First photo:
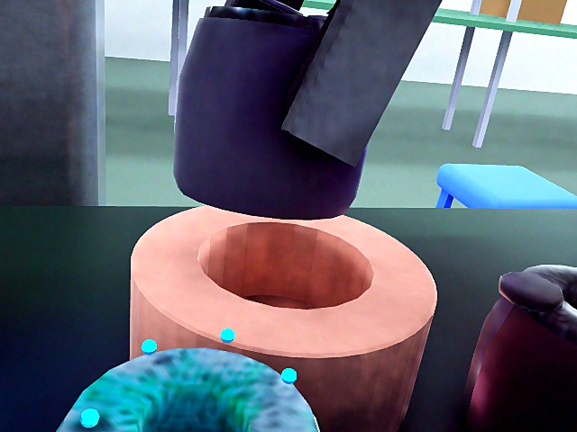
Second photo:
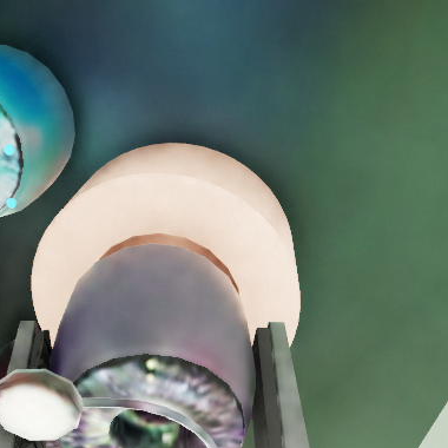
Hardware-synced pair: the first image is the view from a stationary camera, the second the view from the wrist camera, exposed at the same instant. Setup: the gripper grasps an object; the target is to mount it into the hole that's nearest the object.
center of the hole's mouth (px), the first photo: (286, 259)
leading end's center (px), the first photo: (264, 194)
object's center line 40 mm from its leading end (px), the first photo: (284, 47)
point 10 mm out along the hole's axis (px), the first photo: (290, 229)
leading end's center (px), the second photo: (155, 315)
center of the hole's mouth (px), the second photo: (161, 307)
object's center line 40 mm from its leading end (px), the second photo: (151, 414)
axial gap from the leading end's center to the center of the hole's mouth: 21.4 mm
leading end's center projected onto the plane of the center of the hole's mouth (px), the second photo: (165, 282)
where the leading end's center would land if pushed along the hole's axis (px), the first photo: (256, 261)
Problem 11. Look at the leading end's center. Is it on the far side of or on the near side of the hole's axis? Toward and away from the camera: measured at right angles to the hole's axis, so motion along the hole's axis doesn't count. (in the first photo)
near side
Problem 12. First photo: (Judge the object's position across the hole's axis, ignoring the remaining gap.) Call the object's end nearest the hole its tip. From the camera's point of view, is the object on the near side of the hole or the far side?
The near side.
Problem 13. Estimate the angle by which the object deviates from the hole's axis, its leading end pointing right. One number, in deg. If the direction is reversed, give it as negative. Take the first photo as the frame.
-0.9
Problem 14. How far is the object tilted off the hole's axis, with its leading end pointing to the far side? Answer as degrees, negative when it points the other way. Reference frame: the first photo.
-8.9
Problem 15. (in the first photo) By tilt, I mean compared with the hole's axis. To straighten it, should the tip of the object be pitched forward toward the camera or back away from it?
The tip should be pitched back away from the camera.
